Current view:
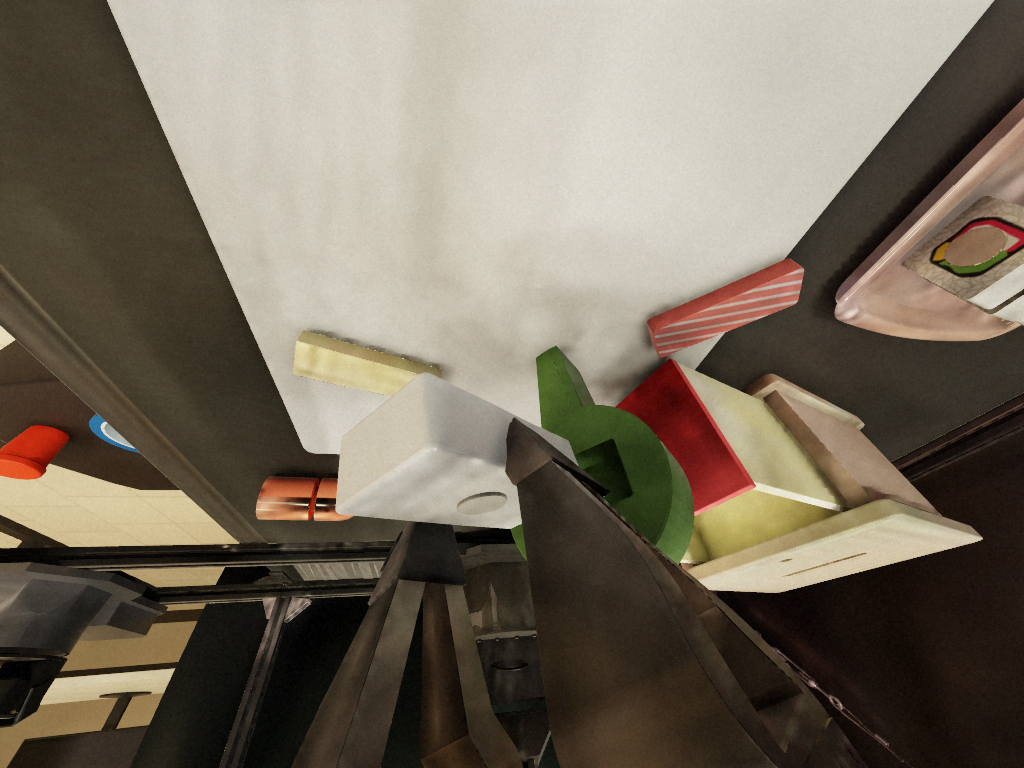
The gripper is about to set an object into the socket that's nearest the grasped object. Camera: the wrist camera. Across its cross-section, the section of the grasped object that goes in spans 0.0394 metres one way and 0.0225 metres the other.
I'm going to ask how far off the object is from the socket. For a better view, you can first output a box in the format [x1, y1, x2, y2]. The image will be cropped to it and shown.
[360, 230, 750, 620]
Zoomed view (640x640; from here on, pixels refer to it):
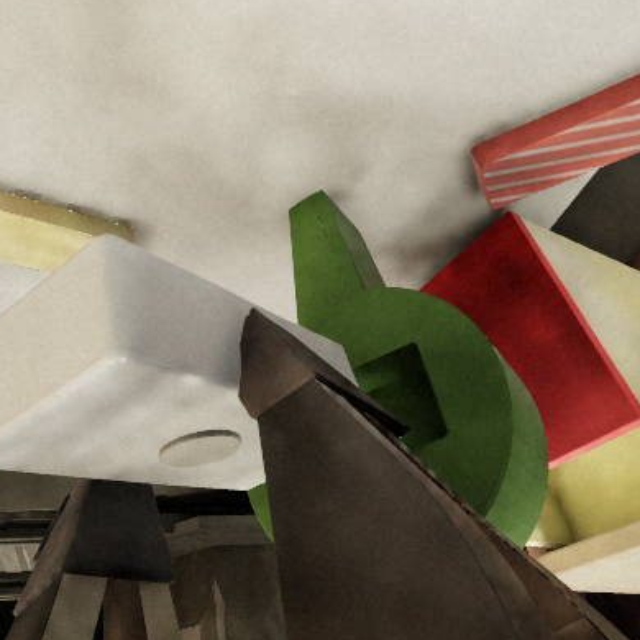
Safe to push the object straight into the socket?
Not yet. Tilt the object's rear end 8.0° toward the top of the picture and 6.9° away from the viewer, pivoting on its leading end. Turn it 3.2° clockwise, as seen from its rear end. Move the object 8.9 mm toward the top of the picture and 5.0 mm toward the viewer. Then slide it straight in.
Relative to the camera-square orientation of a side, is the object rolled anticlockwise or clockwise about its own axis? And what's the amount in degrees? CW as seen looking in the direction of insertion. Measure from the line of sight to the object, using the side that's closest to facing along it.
anticlockwise, 35.2°
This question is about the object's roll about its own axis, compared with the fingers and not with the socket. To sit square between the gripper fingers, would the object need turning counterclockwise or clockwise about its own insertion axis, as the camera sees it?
Counterclockwise
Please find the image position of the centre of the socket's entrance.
[355, 415]
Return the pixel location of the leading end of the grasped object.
[295, 418]
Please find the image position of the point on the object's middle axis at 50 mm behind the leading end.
[152, 381]
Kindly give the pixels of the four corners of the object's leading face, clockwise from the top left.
[228, 408], [344, 344], [378, 430], [247, 491]
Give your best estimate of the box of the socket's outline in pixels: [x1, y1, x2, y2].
[282, 340, 449, 490]
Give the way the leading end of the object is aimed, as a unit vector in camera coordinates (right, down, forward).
[0.60, 0.36, 0.72]
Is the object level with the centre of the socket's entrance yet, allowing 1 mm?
no
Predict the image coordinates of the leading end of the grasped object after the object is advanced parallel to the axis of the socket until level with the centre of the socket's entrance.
[325, 436]
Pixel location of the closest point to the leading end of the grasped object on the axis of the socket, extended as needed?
[327, 396]
